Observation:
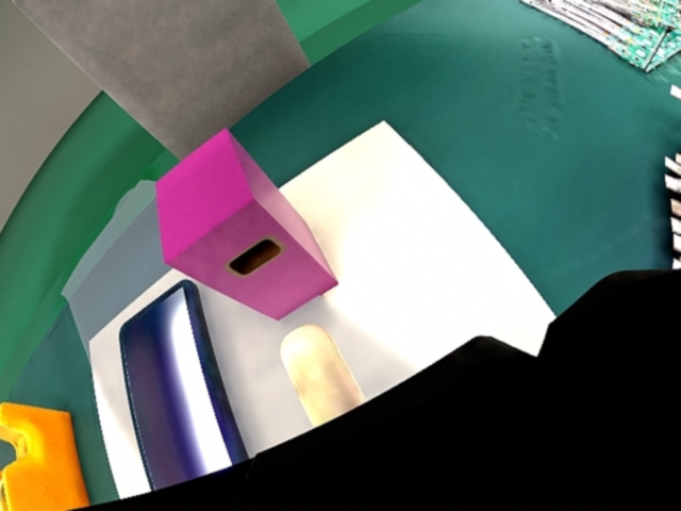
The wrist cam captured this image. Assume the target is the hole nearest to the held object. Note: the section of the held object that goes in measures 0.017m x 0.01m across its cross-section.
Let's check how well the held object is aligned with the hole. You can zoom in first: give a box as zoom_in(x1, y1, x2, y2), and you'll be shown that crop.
zoom_in(180, 140, 480, 440)
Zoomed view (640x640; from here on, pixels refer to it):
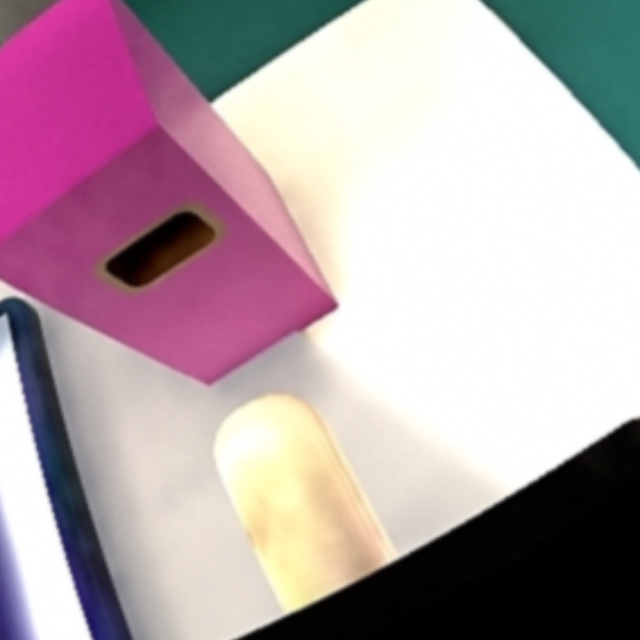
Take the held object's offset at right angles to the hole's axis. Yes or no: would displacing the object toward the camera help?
No
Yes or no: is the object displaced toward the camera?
Yes
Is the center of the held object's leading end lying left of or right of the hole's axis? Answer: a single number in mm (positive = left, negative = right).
-5
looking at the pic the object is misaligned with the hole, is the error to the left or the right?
to the right
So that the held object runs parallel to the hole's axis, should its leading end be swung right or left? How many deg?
1° right
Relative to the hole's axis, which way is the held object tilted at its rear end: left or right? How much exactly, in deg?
1° right
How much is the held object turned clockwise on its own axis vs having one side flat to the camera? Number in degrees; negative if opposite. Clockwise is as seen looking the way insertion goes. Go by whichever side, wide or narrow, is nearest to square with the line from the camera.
-13
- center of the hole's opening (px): (160,251)
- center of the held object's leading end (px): (255,407)
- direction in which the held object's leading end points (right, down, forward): [-0.44, -0.74, 0.51]
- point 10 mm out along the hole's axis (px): (178,296)
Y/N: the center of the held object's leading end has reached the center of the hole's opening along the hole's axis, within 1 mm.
no
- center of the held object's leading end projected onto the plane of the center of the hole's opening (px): (183,236)
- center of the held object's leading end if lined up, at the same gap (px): (229,422)
